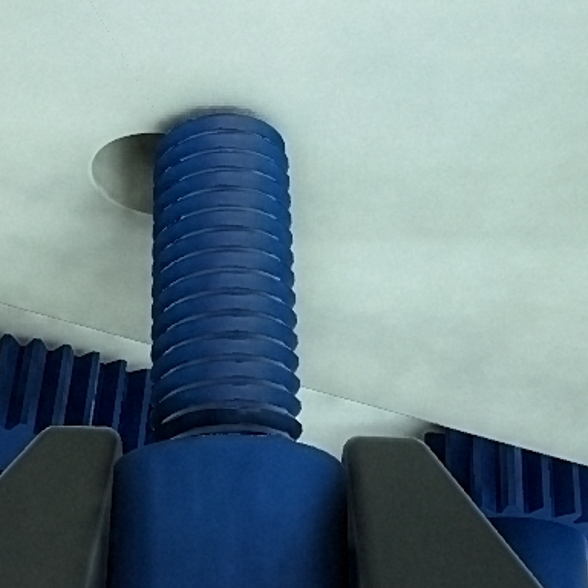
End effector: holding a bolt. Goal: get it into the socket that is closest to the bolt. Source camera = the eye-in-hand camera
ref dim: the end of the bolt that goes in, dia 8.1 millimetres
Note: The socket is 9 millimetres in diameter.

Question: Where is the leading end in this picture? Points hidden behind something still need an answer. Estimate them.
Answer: (220, 153)
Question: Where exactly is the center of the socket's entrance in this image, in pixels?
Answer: (162, 178)
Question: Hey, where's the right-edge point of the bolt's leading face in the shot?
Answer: (288, 155)
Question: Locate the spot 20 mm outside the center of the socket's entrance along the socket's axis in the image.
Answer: (124, 471)
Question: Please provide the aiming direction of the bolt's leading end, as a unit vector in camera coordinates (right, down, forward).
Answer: [0.02, -0.88, 0.48]
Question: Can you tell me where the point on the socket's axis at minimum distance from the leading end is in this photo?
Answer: (160, 190)
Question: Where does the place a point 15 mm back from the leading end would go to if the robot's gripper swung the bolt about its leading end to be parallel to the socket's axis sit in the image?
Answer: (197, 378)
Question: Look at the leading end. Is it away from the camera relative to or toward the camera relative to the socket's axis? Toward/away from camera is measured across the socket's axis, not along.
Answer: Toward
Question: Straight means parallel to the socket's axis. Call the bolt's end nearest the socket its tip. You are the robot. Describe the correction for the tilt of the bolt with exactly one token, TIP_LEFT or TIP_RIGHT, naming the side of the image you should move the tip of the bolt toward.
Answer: TIP_RIGHT
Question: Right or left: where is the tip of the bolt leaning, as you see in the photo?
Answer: left
